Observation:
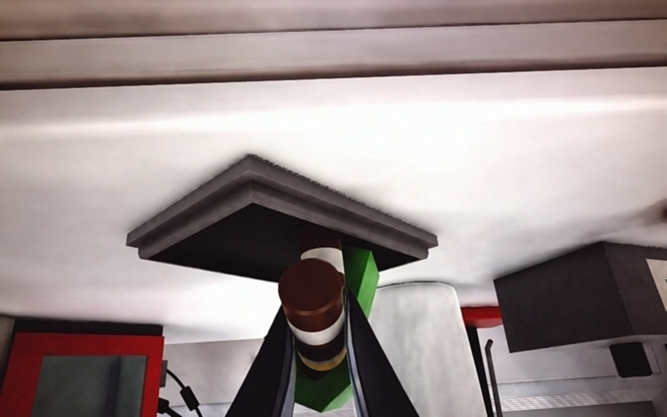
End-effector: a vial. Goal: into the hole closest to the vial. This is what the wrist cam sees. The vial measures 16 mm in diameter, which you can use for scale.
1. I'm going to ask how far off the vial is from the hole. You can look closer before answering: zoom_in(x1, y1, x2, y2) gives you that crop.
zoom_in(220, 237, 400, 417)
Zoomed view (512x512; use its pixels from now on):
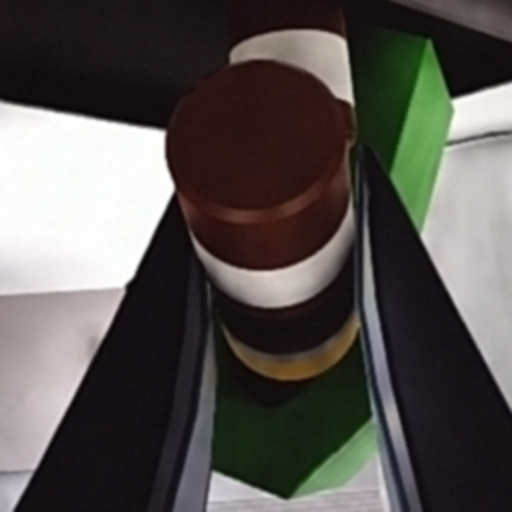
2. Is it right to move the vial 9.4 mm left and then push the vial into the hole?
Not yet. Swing the vial's tail end 7 degrees left and 15 degrees down in the image, pivoting on its leading end. Then make that move, and push it straight in.
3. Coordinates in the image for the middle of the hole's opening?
[258, 332]
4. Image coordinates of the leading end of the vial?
[291, 310]
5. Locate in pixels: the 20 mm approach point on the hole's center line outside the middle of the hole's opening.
[219, 320]
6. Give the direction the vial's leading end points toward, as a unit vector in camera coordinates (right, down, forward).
[0.06, 0.62, 0.78]
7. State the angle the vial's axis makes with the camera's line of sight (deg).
21
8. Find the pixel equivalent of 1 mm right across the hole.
7.3
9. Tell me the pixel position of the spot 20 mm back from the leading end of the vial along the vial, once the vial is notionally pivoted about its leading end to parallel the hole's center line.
[250, 291]
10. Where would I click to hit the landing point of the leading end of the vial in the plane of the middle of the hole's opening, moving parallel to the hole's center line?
[327, 326]
